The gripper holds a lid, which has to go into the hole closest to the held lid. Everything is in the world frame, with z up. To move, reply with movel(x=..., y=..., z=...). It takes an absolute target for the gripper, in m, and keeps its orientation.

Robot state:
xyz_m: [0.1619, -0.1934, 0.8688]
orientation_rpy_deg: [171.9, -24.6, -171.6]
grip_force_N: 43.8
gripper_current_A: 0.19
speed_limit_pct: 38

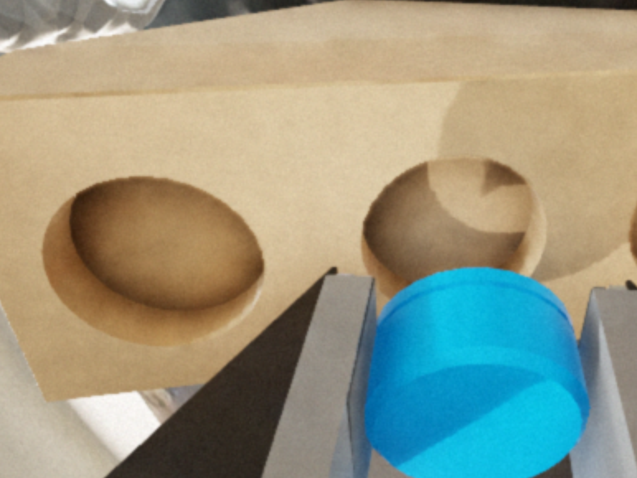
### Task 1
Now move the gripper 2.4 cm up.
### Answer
movel(x=0.1619, y=-0.1934, z=0.8928)
